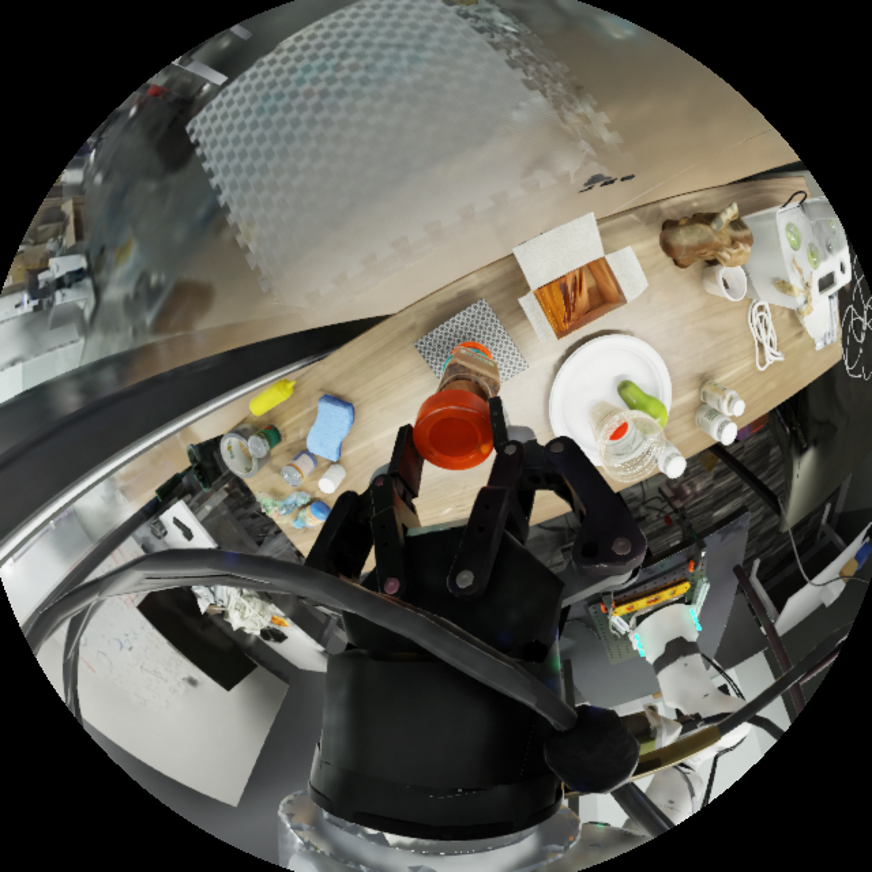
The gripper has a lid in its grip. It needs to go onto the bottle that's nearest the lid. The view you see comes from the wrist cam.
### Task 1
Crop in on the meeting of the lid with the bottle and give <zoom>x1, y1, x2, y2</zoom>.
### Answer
<zoom>390, 330, 540, 480</zoom>
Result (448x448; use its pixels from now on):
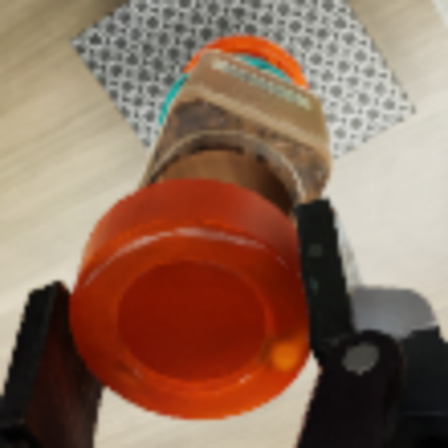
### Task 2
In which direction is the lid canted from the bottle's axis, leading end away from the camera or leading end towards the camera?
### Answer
towards
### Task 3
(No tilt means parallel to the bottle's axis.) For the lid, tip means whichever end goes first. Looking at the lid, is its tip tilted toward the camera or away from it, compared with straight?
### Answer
toward
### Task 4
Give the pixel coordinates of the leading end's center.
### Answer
[197, 282]
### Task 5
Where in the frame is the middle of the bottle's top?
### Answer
[221, 224]
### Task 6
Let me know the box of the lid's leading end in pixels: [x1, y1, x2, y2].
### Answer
[81, 178, 314, 375]
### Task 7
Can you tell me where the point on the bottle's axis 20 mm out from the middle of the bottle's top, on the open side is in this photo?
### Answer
[215, 255]
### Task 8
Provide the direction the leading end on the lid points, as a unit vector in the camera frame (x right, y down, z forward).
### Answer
[0.12, -0.56, 0.82]
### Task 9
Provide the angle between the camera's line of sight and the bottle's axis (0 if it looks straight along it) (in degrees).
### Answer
19°
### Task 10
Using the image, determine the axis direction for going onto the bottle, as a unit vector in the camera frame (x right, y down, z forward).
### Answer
[0.14, -0.41, 0.90]
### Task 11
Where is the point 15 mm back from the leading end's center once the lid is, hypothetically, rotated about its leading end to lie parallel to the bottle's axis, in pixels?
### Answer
[190, 315]
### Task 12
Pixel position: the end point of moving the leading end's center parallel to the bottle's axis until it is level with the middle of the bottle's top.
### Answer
[211, 223]
